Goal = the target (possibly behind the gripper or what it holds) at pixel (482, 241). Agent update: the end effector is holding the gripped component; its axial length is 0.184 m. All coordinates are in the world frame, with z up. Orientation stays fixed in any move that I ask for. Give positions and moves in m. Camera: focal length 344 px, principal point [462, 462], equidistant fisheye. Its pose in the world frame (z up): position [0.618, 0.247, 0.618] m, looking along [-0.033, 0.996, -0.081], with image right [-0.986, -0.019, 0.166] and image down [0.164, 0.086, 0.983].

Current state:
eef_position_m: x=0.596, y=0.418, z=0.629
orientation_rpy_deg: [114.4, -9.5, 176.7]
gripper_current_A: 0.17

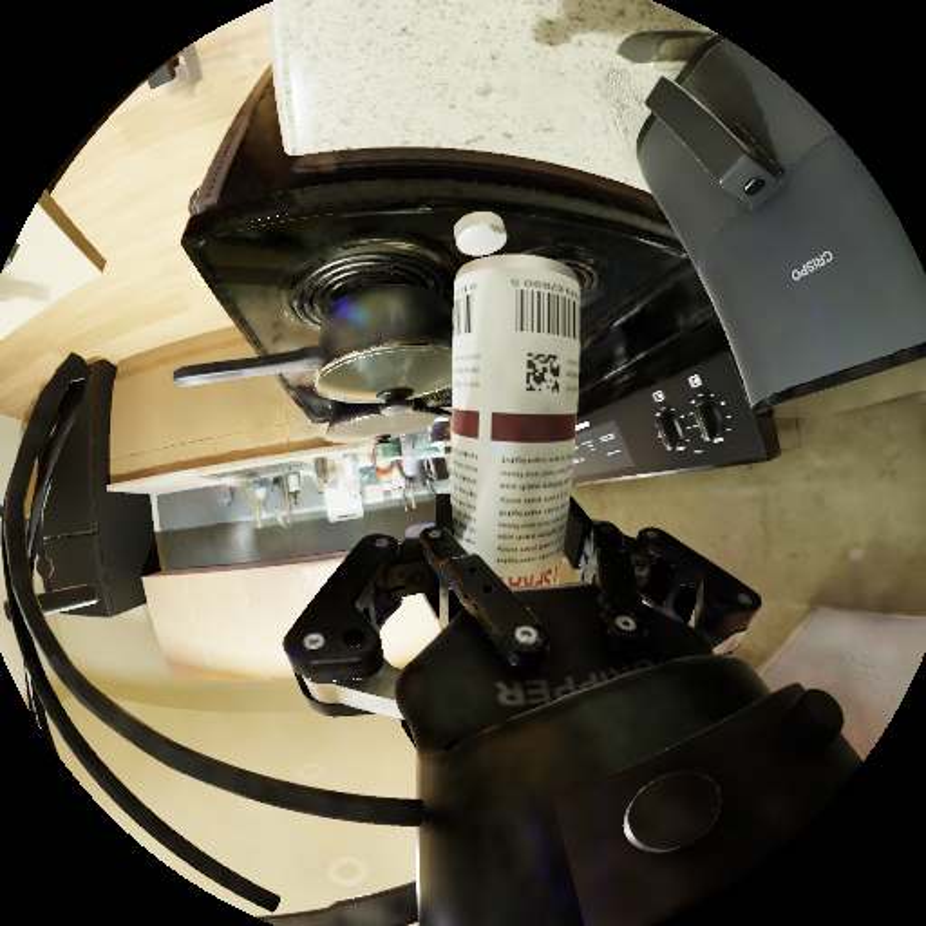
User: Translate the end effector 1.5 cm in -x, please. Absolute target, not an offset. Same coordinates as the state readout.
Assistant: x=0.581, y=0.418, z=0.629
